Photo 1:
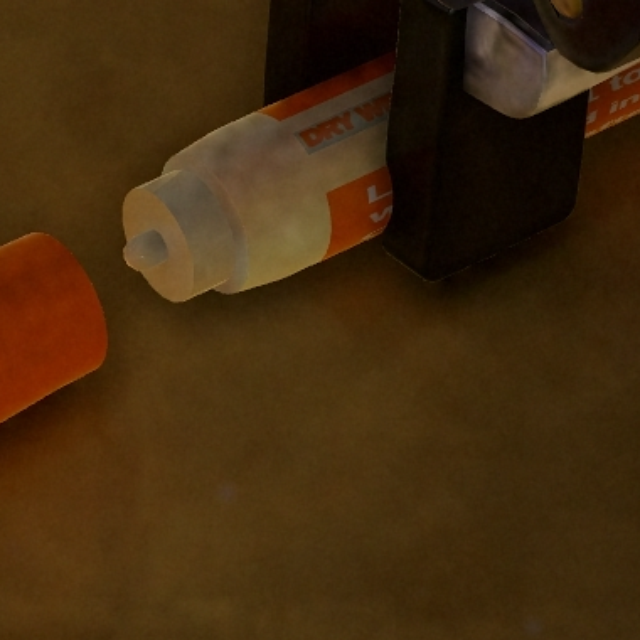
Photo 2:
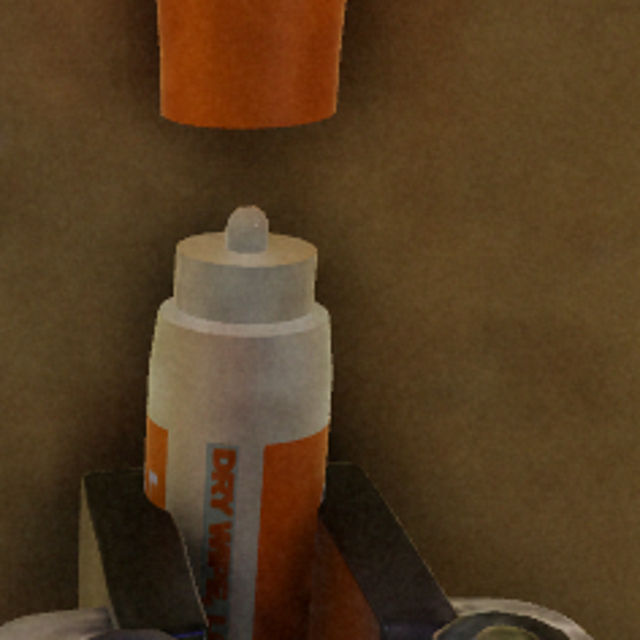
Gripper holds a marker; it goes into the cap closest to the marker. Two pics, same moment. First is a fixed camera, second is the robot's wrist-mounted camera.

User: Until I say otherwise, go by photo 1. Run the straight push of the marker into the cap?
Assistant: Not yet. Shift the marker 1.1 mm toward the bottom of the picture and 1.2 mm to the far side. Then slide it straight in.
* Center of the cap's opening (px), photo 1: (61, 302)
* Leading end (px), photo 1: (126, 259)
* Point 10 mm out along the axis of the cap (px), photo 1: (139, 264)
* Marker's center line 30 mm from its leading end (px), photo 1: (356, 155)
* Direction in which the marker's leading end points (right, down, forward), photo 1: [-0.81, 0.39, -0.44]
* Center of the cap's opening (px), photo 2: (248, 110)
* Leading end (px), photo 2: (248, 206)
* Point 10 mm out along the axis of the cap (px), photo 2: (245, 220)
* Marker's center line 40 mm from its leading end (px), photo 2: (226, 599)
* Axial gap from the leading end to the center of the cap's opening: 8.3 mm
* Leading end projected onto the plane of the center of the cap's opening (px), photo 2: (251, 114)
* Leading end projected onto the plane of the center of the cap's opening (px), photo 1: (62, 290)
